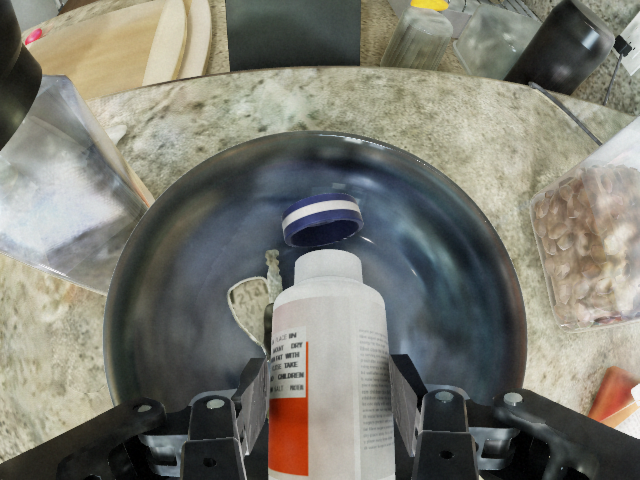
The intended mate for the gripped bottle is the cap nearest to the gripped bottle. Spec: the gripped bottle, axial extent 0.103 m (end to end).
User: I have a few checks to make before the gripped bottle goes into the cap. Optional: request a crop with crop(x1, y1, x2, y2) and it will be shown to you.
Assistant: crop(160, 110, 520, 470)
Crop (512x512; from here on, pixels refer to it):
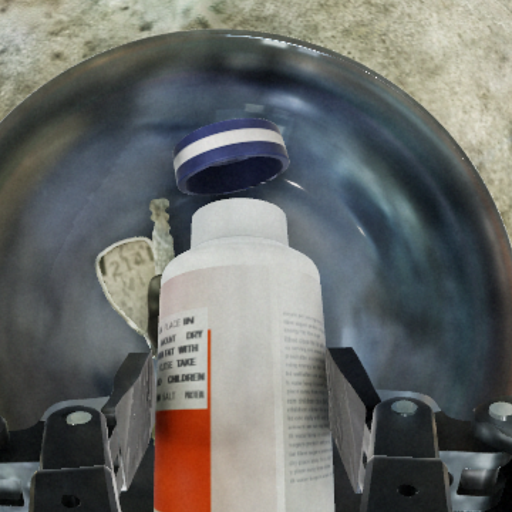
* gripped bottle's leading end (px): (239, 221)
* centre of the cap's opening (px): (234, 176)
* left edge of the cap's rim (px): (184, 188)
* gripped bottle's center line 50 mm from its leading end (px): (242, 371)
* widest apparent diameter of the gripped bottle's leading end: 94 px
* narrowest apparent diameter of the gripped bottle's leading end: 43 px
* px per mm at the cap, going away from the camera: 0.9
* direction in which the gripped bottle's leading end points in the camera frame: [-0.01, -0.85, 0.53]
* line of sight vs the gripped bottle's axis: 63°
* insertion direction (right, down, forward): [-0.21, -0.93, 0.29]
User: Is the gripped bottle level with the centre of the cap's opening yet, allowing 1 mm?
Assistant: no
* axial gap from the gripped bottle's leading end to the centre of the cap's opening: 15.9 mm
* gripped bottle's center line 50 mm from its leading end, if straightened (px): (272, 368)
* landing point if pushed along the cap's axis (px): (229, 177)
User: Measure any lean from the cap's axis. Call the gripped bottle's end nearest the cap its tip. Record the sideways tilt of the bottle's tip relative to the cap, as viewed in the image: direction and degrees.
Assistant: Right, 10°
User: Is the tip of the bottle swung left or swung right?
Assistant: It's swung right.
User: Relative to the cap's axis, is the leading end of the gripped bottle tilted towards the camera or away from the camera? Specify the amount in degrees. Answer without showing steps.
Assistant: away, 16°
